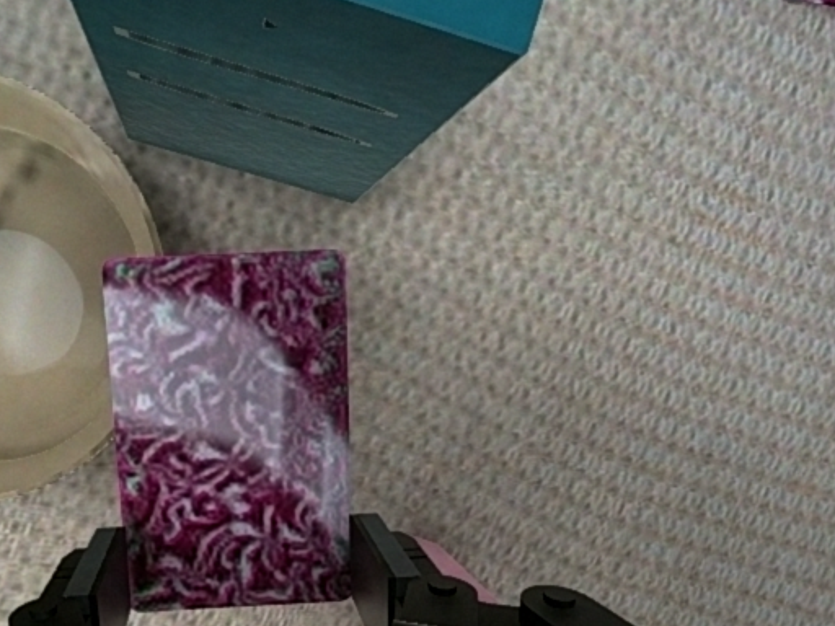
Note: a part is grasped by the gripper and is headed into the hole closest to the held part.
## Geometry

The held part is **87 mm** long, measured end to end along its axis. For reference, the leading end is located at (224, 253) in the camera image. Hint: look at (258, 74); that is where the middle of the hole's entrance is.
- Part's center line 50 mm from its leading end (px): (234, 463)
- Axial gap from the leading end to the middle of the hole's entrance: 39.8 mm
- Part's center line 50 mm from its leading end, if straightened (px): (172, 458)
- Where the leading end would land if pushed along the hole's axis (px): (269, 78)
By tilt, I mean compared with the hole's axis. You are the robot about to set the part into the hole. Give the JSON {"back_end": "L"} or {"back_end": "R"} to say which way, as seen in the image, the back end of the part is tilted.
{"back_end": "R"}
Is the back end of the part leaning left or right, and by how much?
Right, 17.4°
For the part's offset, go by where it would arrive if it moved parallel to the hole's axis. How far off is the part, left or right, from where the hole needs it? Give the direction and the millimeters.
2.4 mm right
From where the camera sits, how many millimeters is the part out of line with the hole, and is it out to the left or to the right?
2.4 mm, to the right
